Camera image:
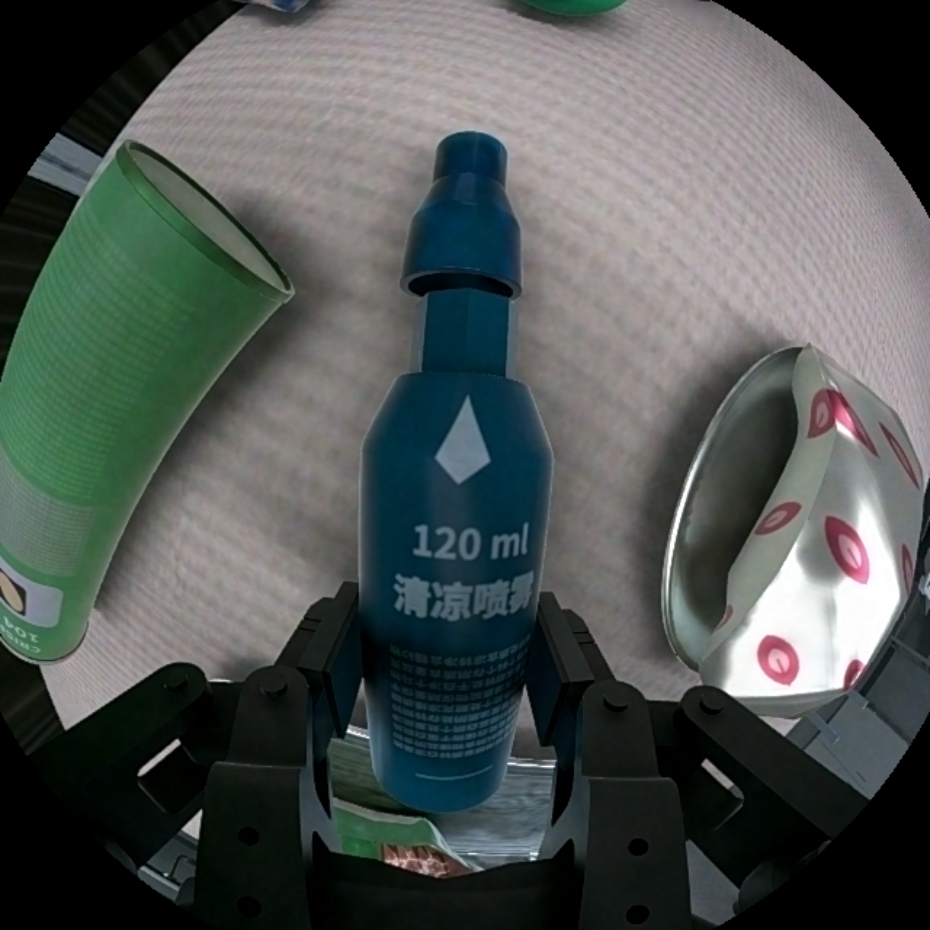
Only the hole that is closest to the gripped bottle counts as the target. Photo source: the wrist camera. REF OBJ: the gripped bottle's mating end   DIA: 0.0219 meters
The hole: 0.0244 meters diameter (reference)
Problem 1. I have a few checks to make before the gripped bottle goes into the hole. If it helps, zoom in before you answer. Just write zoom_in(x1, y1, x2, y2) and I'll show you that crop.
zoom_in(290, 160, 800, 670)
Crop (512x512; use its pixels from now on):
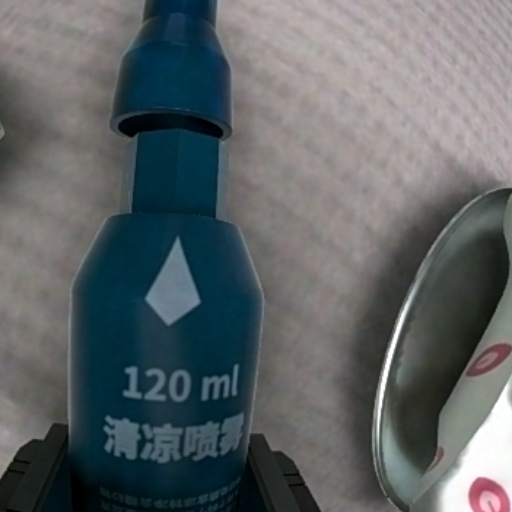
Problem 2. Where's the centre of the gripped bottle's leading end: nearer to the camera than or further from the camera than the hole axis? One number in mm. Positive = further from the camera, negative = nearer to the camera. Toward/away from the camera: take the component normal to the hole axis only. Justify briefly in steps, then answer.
Leading end at [177, 148], hole at [170, 130]
Gap along the axis ≈ 5.0 mm
Pushed straight in, it lands at [178, 128]
Its miss has a component of 3.2 px nearer to the camera
Scale that way ≈ 1.26 px/mm
Offset = 3.2 / 1.26 = 2.5 mm
=> -2.5
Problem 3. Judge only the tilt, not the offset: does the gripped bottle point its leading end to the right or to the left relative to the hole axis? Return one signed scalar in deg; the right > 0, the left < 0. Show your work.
Leading end at [177, 148]
50 mm back along its center line: [162, 369]
If it were straight, that would be at [162, 362]
The difference has a component of 0.0 px to the left
At about 4.33 px/mm, that's 0.0 / 4.33 = 0.0 mm
Its rear end leans asin(0.0 / 50) = 0° that way
=> 0
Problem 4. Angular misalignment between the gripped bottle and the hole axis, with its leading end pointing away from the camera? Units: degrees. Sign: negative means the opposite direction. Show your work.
Leading end at [177, 148]
50 mm back along its center line: [162, 369]
If it were straight, that would be at [162, 362]
The difference has a component of 7.3 px nearer to the camera
At about 1.45 px/mm, that's 7.3 / 1.45 = 5.0 mm
Its rear end leans asin(5.0 / 50) = 6° that way, so its leading end points further from the camera
=> 6
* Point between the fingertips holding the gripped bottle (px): [156, 469]
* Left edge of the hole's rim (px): [117, 128]
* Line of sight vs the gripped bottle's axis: 70 degrees
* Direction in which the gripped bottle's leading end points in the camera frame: [0.07, -0.99, -0.08]
